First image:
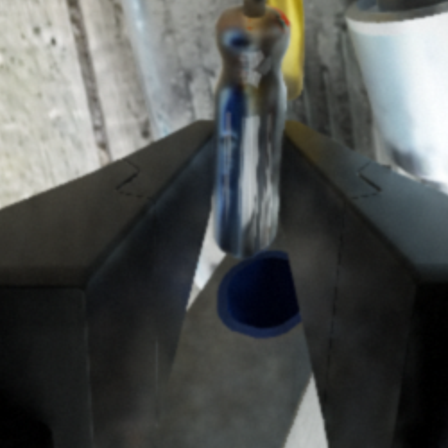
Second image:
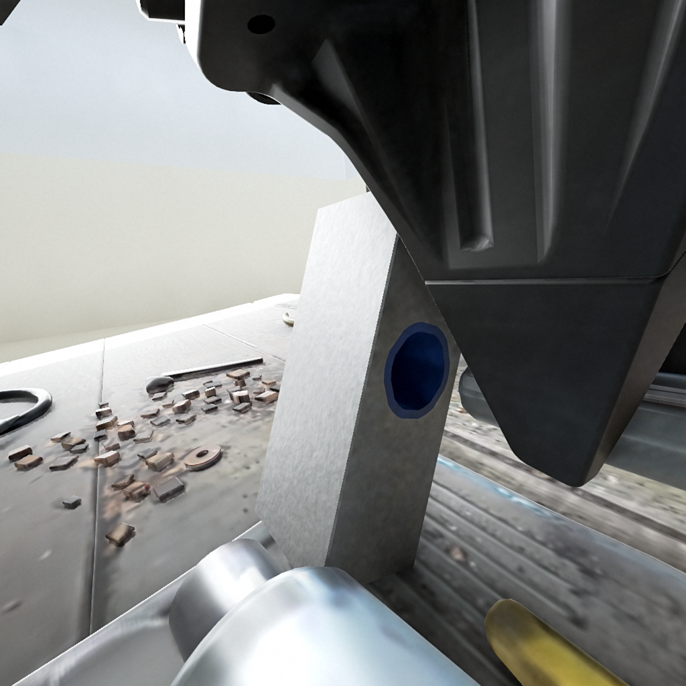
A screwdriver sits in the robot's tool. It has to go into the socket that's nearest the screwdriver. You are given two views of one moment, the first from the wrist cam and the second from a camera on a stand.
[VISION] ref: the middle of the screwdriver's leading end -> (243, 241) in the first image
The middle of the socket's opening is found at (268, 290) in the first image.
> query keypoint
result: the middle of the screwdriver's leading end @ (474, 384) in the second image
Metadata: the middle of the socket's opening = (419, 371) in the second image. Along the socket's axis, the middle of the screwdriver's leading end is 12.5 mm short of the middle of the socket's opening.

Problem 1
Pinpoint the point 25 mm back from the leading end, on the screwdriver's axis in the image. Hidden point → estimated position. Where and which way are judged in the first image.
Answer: (247, 150)
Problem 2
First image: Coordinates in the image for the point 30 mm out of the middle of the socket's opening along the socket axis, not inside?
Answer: (251, 176)
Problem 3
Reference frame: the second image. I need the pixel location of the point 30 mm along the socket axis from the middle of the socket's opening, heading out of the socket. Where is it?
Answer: (549, 407)
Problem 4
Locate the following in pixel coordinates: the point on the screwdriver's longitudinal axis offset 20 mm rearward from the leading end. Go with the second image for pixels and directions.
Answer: (563, 406)
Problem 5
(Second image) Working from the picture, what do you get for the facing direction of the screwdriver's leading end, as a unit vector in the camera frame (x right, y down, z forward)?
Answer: [-0.41, -0.08, 0.91]
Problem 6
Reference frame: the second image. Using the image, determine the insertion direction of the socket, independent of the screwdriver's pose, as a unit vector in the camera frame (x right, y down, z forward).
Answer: [-0.58, -0.14, 0.80]
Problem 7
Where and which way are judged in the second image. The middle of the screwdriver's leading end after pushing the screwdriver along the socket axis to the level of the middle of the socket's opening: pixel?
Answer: (431, 372)
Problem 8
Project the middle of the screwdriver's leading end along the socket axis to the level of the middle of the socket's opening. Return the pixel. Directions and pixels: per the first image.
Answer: (250, 286)
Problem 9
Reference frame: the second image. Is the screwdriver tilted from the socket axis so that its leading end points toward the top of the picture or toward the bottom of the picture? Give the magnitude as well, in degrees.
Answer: 0.6° down
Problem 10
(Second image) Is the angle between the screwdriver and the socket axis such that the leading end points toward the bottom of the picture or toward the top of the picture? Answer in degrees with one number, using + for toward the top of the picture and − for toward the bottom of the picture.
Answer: -0.6
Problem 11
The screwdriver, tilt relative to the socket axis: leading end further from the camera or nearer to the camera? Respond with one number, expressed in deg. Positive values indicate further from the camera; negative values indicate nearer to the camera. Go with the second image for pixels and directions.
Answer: 12.0
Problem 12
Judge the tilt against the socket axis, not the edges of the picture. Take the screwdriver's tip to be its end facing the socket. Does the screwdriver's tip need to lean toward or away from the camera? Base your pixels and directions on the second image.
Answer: It needs to lean toward the camera.
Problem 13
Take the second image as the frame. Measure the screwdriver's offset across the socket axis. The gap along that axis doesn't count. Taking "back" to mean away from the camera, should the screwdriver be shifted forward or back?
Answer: forward
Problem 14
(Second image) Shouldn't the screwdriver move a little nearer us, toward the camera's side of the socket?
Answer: Yes
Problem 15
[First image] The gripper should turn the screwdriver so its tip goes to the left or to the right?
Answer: So the tip goes to the right.
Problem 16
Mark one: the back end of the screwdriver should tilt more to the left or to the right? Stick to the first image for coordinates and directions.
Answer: left
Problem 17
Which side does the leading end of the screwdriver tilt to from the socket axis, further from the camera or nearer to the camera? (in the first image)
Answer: further
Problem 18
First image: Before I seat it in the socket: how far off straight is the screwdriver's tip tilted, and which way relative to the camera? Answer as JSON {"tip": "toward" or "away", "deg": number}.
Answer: {"tip": "away", "deg": 7.7}
